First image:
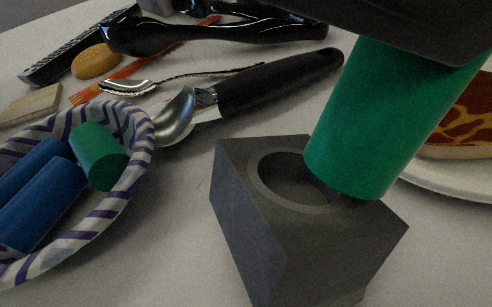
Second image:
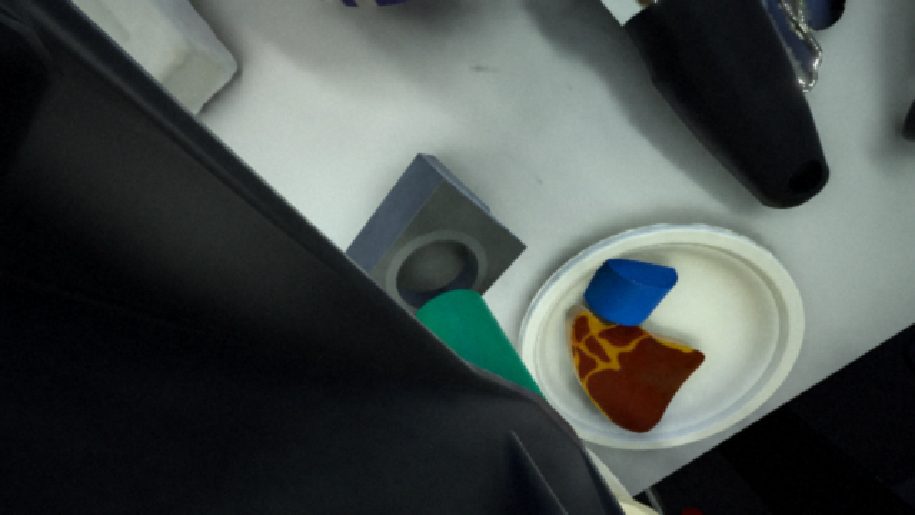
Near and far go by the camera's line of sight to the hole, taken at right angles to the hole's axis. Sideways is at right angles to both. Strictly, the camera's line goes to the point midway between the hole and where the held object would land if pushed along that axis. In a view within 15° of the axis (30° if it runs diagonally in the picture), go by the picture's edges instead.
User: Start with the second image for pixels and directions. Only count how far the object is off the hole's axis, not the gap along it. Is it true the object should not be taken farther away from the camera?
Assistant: Yes
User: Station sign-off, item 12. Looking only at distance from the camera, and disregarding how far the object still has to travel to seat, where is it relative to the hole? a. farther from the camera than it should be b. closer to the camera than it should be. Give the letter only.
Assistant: a
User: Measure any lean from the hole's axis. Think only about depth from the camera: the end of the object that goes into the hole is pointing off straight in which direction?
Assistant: Toward the camera
